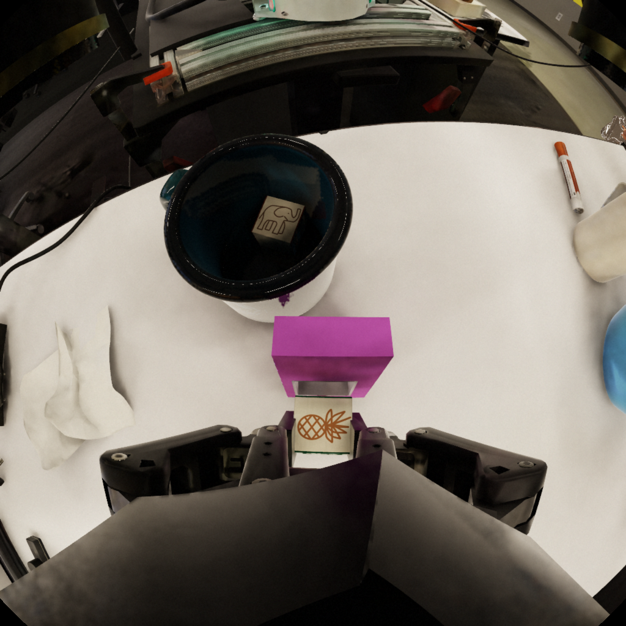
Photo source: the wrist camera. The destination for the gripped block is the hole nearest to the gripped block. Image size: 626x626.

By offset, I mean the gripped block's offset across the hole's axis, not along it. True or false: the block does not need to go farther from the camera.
False
